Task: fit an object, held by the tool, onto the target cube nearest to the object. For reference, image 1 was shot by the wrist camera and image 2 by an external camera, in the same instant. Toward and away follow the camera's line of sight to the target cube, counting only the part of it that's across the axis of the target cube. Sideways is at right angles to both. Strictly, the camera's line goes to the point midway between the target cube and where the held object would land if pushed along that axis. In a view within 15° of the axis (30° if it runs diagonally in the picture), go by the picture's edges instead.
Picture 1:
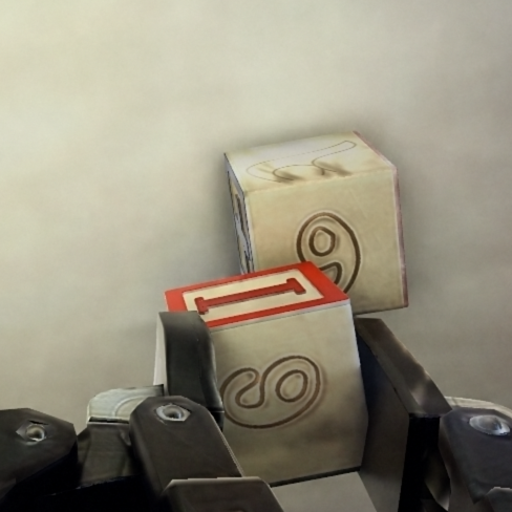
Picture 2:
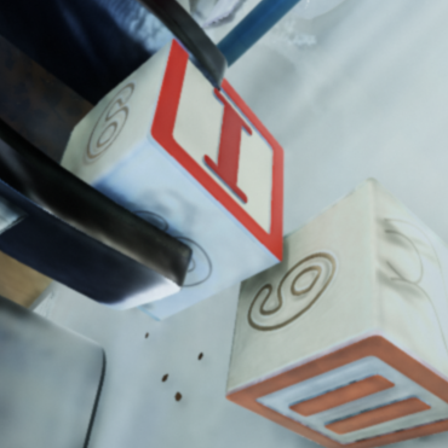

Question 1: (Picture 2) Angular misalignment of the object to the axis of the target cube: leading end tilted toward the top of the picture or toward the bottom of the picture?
Down
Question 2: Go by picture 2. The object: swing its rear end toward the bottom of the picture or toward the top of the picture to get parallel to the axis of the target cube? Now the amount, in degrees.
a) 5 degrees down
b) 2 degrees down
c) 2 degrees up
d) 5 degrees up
a
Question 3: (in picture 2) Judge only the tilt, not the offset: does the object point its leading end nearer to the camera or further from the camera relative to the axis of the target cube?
Further
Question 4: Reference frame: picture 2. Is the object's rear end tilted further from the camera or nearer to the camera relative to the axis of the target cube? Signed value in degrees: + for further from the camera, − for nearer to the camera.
-7
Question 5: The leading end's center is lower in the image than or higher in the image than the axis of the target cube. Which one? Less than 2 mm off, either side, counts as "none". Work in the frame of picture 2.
none
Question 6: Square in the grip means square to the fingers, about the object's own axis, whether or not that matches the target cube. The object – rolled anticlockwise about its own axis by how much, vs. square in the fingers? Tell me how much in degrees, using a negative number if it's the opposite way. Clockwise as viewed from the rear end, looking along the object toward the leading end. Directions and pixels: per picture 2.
13
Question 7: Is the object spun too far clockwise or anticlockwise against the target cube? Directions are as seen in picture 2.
anticlockwise
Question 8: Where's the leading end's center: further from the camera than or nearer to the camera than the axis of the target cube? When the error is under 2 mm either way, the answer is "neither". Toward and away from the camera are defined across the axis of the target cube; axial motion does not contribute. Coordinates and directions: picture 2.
Further
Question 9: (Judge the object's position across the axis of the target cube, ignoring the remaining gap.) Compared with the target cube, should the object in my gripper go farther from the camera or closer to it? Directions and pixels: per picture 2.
It should go closer to the camera.
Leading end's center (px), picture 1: [249, 347]
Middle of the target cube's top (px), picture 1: [327, 251]
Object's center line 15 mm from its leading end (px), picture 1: [263, 373]
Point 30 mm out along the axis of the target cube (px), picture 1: [371, 314]
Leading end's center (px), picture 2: [220, 238]
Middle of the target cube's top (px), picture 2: [294, 290]
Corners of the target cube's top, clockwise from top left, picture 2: [241, 263], [372, 173], [378, 333], [221, 398]
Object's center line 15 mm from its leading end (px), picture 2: [165, 190]
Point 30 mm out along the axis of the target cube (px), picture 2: [139, 182]
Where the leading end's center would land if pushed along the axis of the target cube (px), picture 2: [241, 252]
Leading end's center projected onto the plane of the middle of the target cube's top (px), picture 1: [245, 335]
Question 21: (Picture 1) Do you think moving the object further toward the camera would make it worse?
No
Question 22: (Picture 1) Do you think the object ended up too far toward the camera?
No
